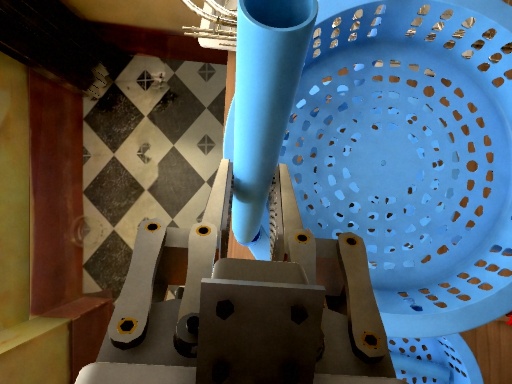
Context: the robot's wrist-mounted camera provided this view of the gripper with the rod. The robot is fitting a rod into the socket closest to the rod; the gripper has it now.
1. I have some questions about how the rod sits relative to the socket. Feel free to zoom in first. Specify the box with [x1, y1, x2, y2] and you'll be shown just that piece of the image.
[200, 190, 300, 290]
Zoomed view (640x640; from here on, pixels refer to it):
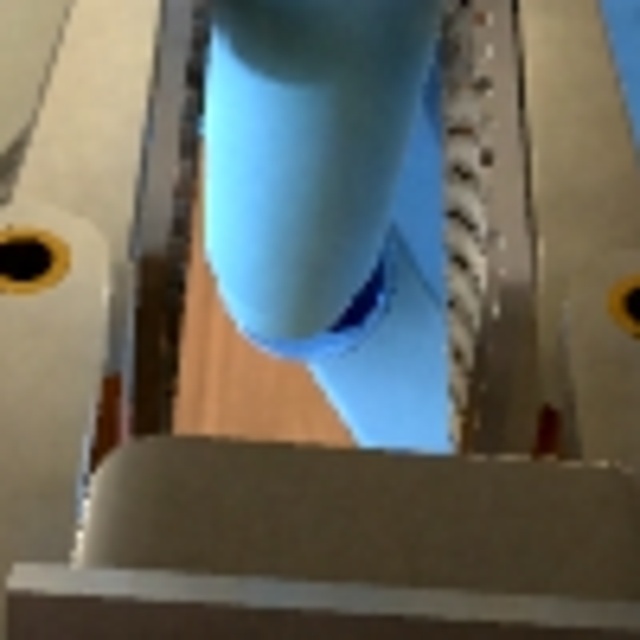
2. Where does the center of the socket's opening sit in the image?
x=308, y=272
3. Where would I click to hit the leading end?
x=286, y=277
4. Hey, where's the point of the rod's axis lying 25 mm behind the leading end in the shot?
x=295, y=215
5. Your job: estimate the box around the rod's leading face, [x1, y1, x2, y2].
[218, 212, 354, 343]
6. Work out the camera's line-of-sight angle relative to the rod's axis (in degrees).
17
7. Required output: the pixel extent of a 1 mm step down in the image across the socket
7.8
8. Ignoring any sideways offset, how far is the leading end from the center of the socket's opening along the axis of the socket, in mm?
Unclear when looking along the axis: probably 0 to 18 mm. A side view would settle it.
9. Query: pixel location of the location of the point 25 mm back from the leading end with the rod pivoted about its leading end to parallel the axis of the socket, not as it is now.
x=261, y=289
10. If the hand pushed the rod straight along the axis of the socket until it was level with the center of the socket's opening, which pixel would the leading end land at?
x=291, y=275
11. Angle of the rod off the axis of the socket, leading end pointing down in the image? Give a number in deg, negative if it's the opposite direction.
20
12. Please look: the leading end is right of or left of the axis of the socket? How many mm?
2.2 mm left
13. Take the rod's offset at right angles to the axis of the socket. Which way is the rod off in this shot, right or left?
It's off to the left.
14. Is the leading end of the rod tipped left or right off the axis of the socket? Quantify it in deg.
9° left
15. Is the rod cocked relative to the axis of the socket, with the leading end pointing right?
no
